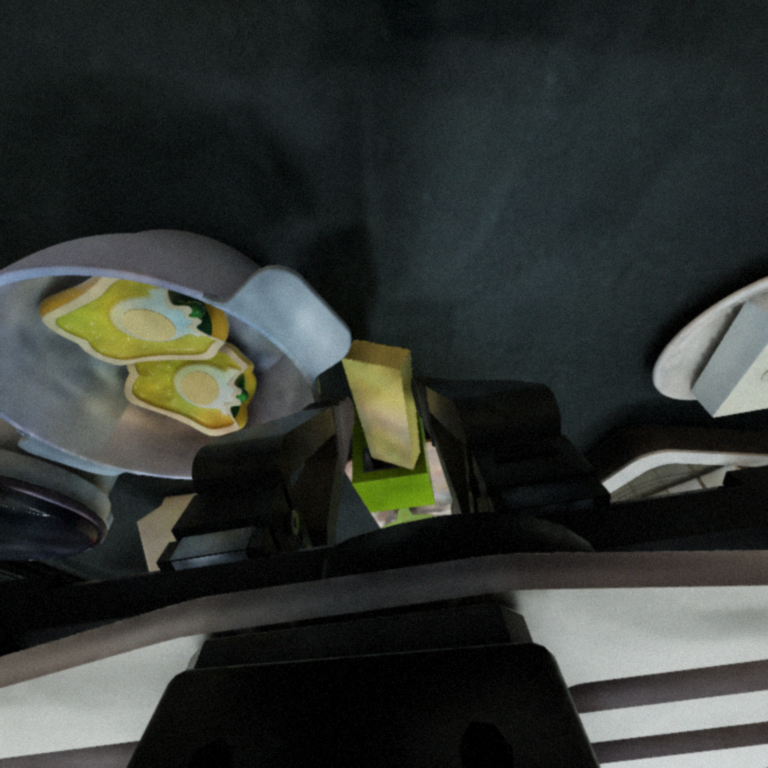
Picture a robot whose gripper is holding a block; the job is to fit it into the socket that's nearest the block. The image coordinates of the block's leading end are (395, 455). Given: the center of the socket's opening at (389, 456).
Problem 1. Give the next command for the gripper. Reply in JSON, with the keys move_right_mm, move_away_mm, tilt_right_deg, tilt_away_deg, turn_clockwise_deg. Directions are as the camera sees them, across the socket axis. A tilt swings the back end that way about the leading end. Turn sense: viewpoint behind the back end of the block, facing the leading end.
{"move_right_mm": -3.5, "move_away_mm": 3.0, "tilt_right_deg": -5, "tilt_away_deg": 0, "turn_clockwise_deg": -25}

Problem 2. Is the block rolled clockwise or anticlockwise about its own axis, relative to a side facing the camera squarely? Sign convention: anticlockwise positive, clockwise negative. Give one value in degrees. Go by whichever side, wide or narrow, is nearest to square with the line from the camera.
-31.1

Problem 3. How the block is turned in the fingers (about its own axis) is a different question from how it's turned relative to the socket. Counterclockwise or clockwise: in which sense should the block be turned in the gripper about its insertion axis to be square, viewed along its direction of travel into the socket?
Counterclockwise

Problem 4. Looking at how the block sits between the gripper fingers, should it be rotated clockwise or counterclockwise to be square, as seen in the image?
Counterclockwise
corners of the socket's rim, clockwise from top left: (365, 448), (412, 441), (414, 464), (365, 471)
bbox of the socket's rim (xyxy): [365, 441, 414, 471]
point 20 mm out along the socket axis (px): (381, 437)
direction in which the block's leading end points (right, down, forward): [0.13, 0.66, 0.74]
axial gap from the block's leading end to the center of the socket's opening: 3.4 mm
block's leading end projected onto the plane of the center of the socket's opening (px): (396, 458)
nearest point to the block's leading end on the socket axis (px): (388, 453)
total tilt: 4.6°
